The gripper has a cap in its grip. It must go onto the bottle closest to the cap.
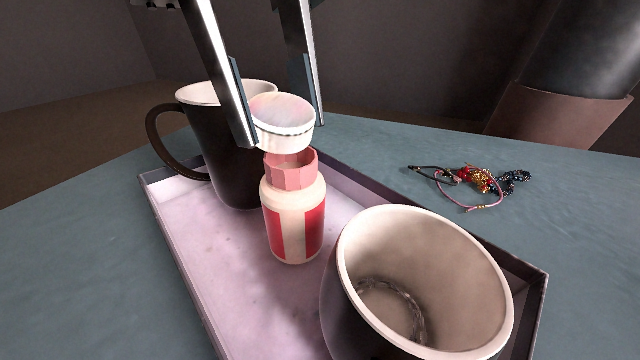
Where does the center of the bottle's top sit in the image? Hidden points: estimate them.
(290, 155)
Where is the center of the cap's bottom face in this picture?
(280, 134)
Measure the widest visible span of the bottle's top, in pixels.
54 px
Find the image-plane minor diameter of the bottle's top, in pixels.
27 px
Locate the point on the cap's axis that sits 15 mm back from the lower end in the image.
(281, 114)
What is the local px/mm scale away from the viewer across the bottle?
0.8
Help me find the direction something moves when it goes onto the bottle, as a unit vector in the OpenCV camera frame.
[-0.02, 0.80, 0.61]
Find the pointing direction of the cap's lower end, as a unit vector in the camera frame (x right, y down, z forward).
[-0.19, 0.64, 0.74]
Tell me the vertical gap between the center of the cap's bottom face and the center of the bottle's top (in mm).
9.9 mm
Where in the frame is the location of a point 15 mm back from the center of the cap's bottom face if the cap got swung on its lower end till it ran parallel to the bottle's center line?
(278, 111)
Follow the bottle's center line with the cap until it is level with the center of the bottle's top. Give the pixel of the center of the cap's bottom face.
(281, 147)
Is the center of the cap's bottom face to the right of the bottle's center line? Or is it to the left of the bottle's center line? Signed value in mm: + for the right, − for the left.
-5.3
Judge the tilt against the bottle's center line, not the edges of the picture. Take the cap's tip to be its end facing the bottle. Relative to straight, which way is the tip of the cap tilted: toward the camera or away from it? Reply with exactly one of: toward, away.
away
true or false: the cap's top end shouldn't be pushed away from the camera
false
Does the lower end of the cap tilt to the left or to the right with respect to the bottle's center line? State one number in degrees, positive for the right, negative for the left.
-8
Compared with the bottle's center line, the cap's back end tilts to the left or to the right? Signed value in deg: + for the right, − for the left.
8
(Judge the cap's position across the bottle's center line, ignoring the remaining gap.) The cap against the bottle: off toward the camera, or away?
away
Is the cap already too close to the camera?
No
